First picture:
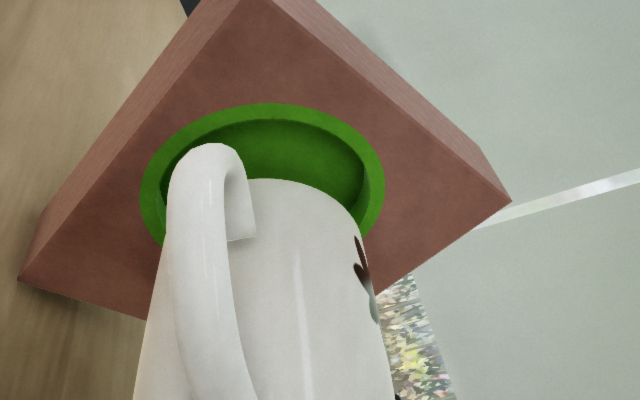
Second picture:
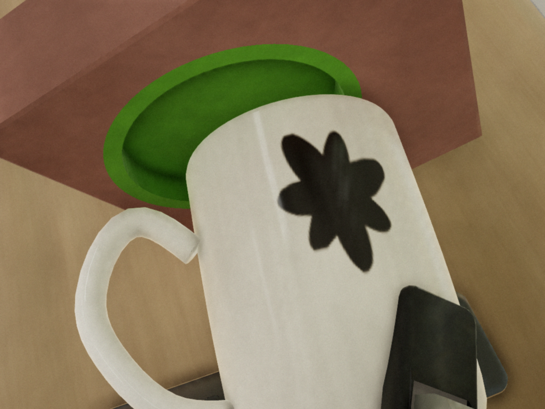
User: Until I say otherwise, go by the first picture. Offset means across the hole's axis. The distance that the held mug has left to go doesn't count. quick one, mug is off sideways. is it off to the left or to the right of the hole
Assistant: to the left

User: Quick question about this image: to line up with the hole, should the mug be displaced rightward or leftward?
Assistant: It should be displaced rightward.

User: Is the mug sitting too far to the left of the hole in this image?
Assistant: Yes

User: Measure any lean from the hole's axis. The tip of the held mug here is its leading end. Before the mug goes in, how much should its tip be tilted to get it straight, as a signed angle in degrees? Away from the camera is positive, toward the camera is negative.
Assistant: -4°

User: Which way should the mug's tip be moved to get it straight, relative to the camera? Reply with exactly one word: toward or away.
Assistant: toward

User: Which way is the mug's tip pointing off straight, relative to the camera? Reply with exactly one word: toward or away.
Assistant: away

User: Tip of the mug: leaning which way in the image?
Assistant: Right

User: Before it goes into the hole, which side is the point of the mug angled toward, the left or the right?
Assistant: It's angled toward the right.

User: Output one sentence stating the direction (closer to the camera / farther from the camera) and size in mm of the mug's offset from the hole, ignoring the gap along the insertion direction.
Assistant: The mug is 18 mm farther from the camera.

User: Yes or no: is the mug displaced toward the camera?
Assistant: No
